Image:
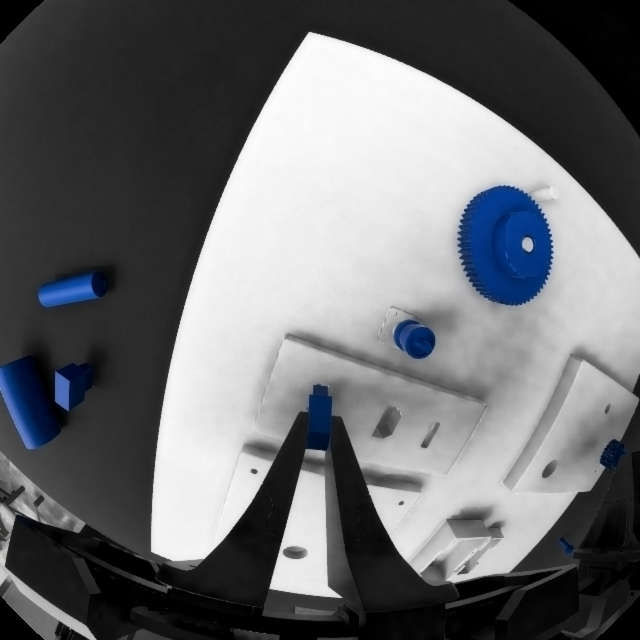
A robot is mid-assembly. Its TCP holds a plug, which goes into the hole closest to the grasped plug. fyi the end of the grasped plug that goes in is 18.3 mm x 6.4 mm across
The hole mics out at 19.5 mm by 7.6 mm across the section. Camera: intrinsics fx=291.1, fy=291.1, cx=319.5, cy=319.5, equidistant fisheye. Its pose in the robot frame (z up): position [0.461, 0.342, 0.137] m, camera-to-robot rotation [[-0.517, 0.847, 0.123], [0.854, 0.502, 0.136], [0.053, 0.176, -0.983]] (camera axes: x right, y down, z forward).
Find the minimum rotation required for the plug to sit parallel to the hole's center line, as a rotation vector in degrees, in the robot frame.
[2, -10, 0]
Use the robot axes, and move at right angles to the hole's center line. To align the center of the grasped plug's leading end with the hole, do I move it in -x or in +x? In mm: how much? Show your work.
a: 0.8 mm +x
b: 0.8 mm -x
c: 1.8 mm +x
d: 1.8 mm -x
Move right ≈ -0.4 mm, along [-0.60, 0.80, 0.00]
Move away from the camera ≈ 2.0 mm, along [0.80, 0.60, 0.00]
x: -0.4 × -0.6 + 2.0 × 0.8 = 1.8 mm
Answer: c
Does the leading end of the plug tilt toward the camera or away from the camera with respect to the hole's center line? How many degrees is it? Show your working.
Leading end at [318, 402]
20 mm back along its center line: [317, 430]
If it were straight, that would be at [320, 424]
The difference has a component of 6.8 px away from the camera
At about 2.11 px/mm, that's 6.8 / 2.11 = 3.2 mm
Its tail end leans asin(3.2 / 20) = 9° that way, so its leading end points toward the camera
Answer: Toward, 9 degrees
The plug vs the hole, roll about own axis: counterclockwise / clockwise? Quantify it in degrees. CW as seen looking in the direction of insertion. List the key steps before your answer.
Across its leading end, its midline runs from [311, 401] to [325, 402]
Matched to the hole, that would run from [311, 400] to [325, 404]
So it's rolled about 15° counterclockwise
Answer: Counterclockwise, 15 degrees
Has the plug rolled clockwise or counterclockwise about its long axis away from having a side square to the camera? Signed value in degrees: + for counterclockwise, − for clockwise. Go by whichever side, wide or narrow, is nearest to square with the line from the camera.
-5
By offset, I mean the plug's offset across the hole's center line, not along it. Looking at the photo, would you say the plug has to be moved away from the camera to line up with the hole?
Yes
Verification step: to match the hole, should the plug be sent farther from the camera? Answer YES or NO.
YES
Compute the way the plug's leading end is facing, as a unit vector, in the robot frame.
[-0.18, -0.04, -0.98]
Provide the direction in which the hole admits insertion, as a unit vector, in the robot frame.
[0.00, 0.00, -1.00]
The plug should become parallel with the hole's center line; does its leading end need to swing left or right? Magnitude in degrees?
Left, 4 degrees
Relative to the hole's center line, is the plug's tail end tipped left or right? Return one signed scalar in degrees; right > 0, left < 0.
-4
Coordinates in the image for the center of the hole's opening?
[317, 403]
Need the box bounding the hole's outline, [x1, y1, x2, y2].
[303, 383, 333, 422]
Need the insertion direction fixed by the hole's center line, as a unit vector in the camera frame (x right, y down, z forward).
[-0.05, -0.18, 0.98]
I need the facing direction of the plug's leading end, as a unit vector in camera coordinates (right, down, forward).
[0.01, -0.34, 0.94]
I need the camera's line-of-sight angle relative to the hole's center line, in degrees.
27 degrees
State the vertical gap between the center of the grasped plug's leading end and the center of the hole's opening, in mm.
2.5 mm
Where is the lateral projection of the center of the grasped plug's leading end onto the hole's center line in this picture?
[318, 405]
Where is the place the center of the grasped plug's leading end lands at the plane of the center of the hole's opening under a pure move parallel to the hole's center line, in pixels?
[318, 399]
